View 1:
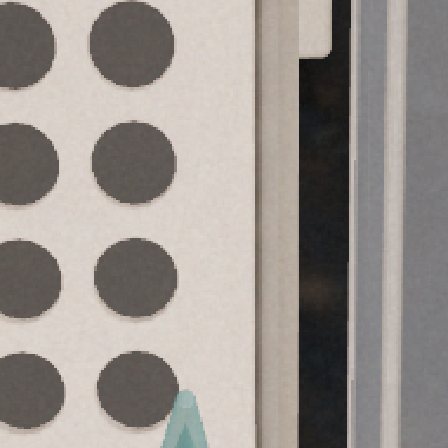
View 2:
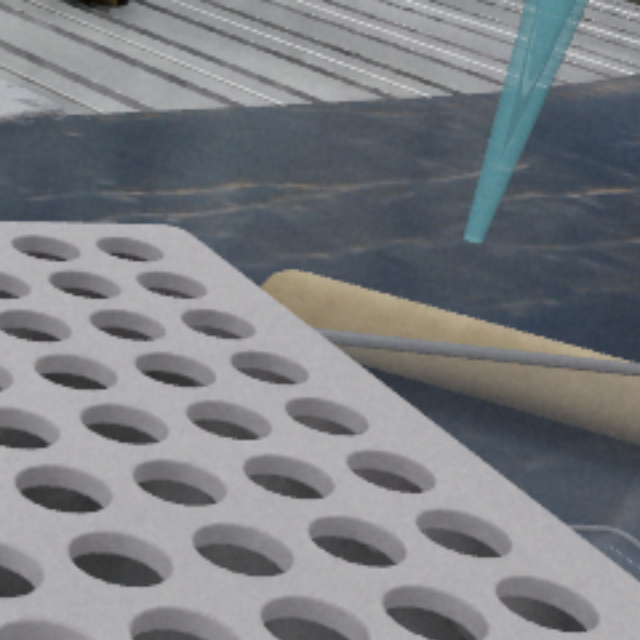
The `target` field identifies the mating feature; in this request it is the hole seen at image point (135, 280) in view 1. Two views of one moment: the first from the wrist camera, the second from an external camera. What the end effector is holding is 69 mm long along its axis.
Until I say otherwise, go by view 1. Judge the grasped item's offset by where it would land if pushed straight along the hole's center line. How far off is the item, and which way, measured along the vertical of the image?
6.2 mm toward the bottom
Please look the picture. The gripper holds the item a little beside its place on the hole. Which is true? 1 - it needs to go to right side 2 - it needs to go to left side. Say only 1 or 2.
2
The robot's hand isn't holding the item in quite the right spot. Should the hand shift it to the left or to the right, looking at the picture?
It should shift it to the left.
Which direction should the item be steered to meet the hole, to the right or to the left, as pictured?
It should be steered to the left.
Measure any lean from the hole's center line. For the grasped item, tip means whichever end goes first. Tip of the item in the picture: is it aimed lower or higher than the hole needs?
higher
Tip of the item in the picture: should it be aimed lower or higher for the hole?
lower
